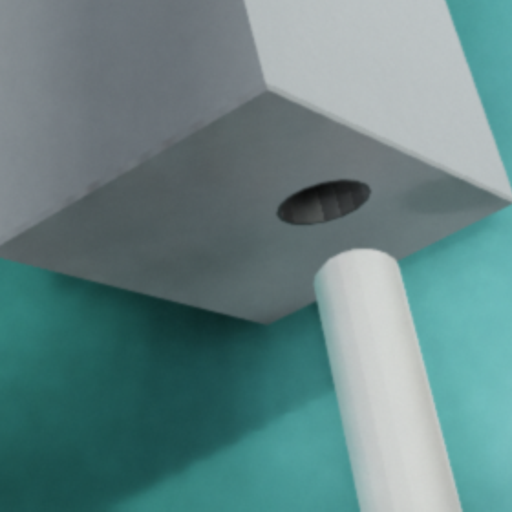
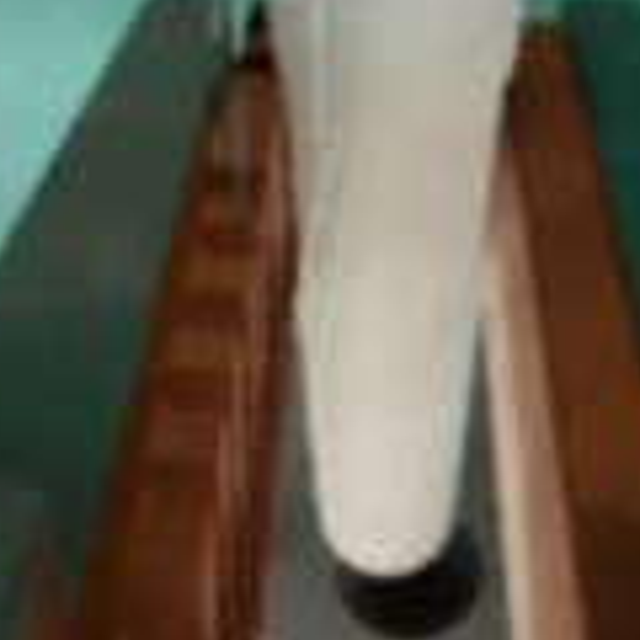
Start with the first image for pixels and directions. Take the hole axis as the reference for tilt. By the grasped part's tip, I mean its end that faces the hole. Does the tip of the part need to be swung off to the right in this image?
No.
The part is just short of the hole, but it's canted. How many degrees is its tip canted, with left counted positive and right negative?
-2.1°
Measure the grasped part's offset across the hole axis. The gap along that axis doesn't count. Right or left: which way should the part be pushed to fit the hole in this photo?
It should be pushed to the left.
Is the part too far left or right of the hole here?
right
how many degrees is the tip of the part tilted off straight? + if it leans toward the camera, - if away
-11.6°
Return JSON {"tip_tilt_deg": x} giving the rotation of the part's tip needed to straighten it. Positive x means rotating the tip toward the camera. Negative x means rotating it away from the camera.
{"tip_tilt_deg": 11.6}
